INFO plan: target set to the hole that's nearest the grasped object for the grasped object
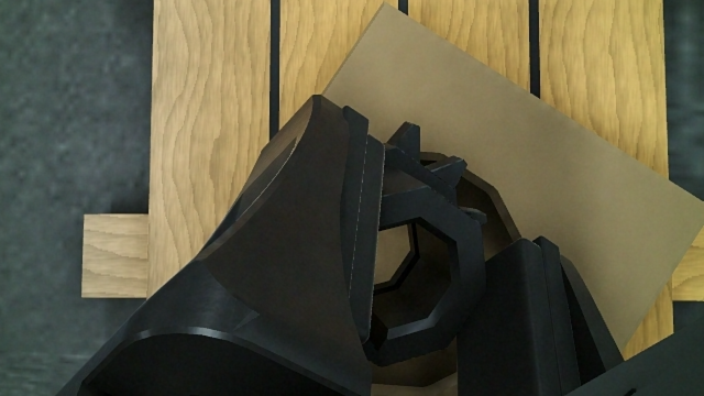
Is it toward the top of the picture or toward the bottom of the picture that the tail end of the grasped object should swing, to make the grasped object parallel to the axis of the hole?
Up
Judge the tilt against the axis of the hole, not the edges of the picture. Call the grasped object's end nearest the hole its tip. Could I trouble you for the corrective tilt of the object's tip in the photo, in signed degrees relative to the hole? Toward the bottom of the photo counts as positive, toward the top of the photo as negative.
+18°
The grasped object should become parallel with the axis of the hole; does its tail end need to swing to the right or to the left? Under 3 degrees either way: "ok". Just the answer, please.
Left
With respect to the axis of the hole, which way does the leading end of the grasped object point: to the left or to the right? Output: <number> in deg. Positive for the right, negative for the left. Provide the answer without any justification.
-20
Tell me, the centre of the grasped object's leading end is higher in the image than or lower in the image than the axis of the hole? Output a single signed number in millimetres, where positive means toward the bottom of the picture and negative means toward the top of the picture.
-7.4
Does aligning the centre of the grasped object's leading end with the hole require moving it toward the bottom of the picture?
Yes
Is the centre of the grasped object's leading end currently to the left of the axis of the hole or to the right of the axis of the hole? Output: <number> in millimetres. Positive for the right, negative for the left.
-9.1
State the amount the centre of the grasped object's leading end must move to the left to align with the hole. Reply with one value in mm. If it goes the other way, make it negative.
-9.1
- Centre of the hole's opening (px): (401, 271)
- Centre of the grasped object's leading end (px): (363, 241)
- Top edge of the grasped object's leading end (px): (376, 115)
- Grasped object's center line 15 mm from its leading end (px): (385, 261)
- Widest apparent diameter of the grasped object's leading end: 253 px
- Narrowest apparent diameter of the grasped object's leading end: 225 px
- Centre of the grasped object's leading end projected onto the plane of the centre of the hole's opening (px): (366, 242)
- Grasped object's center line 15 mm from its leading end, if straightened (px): (360, 239)
